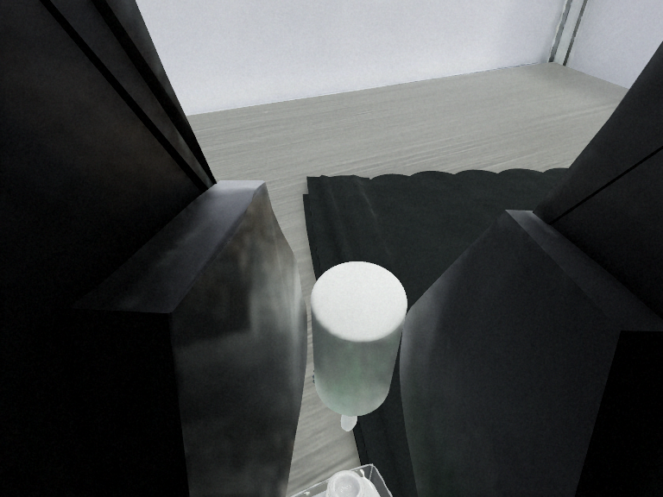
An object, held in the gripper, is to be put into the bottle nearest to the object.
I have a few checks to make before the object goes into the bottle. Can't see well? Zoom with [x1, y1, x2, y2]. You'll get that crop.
[200, 277, 420, 497]
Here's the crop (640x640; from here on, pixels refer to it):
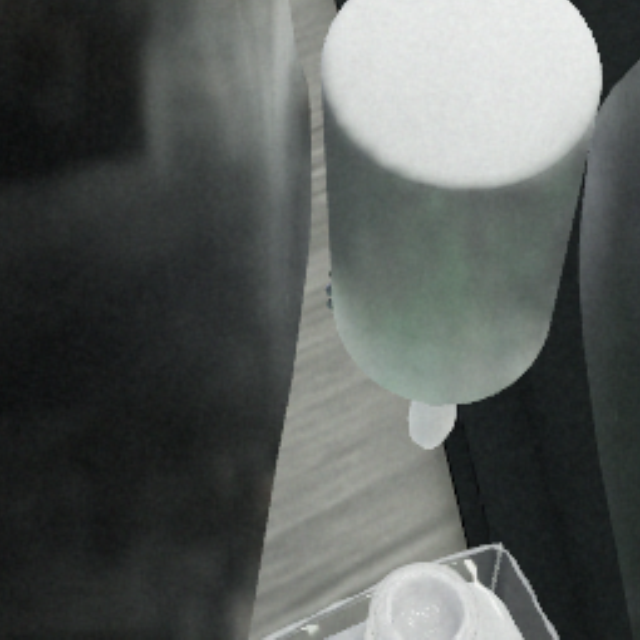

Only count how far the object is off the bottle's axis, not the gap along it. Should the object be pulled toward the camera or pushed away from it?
pushed

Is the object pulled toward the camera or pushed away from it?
pulled

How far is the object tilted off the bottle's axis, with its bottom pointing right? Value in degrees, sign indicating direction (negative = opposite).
1

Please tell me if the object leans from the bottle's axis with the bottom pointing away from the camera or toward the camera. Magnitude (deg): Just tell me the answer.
14° away

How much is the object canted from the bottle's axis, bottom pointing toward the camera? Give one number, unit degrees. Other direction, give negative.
-14

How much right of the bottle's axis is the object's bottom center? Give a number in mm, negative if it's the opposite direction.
-2
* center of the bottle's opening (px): (427, 609)
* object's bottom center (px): (430, 436)
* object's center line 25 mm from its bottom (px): (440, 311)
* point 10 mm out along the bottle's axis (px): (434, 555)
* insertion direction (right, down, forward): [-0.05, 0.80, 0.60]
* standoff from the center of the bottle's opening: 32 mm
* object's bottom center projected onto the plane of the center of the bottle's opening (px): (407, 624)
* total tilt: 14°
